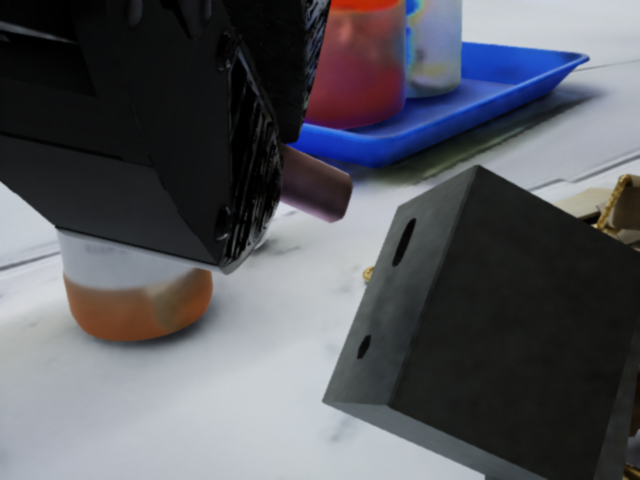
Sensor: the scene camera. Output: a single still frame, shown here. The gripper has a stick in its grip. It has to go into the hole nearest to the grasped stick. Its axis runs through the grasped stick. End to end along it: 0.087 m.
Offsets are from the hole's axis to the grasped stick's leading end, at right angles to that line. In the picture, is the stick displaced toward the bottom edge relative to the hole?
No
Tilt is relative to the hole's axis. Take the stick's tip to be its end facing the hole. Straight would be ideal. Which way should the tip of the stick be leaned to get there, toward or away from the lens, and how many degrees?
Toward the lens, 9°
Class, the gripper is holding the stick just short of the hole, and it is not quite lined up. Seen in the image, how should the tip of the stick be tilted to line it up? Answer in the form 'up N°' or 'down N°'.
down 3°
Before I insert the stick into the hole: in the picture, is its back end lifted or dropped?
Dropped
